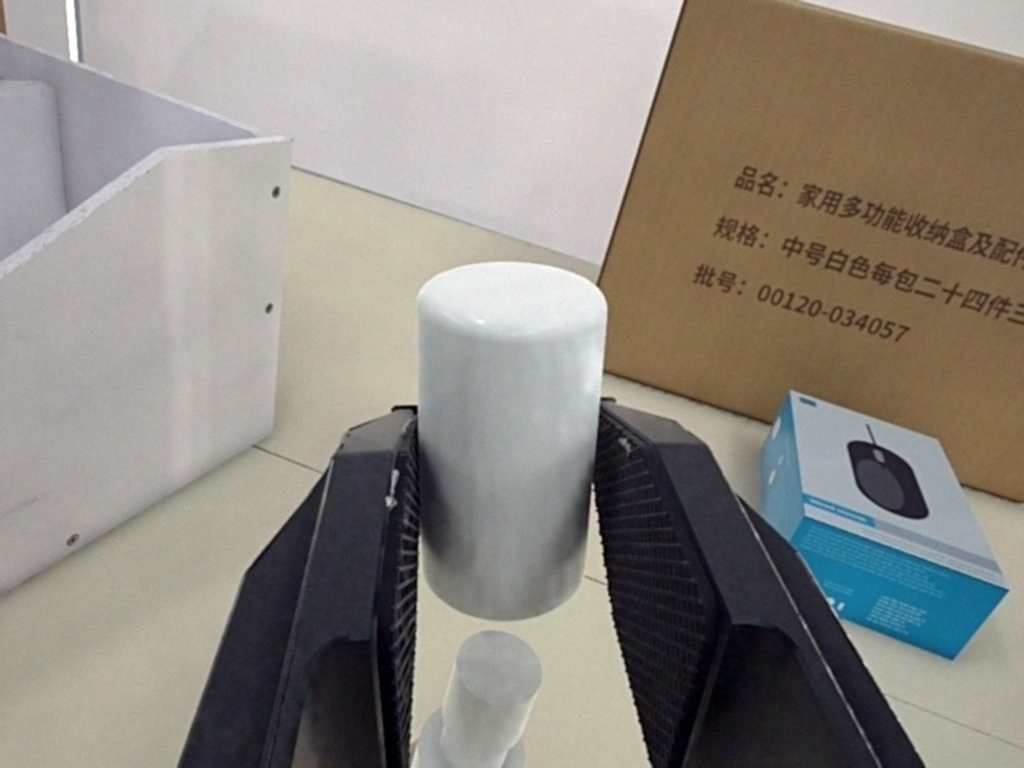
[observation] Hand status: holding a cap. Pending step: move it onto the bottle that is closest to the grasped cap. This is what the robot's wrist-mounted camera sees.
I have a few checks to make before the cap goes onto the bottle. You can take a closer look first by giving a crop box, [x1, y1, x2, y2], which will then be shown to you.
[230, 198, 800, 768]
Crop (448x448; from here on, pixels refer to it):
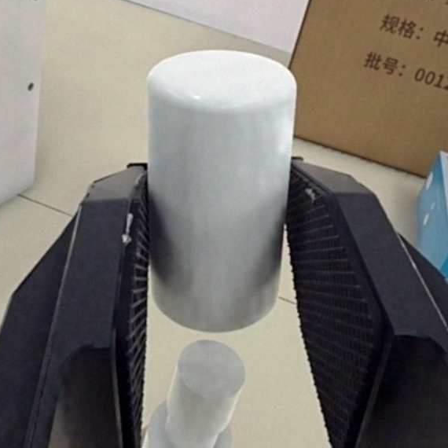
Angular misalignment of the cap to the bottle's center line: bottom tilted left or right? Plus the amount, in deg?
right, 11 degrees
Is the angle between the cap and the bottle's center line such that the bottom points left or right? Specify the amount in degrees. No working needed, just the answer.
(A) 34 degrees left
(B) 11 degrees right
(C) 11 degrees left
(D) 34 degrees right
B
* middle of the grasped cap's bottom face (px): (214, 285)
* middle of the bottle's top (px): (212, 365)
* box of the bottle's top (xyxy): [178, 337, 246, 396]
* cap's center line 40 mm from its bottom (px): (221, 85)
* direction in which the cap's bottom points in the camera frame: [-0.03, 0.89, 0.46]
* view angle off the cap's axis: 48 degrees
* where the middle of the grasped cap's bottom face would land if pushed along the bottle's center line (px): (192, 360)
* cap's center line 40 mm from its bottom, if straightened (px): (271, 95)
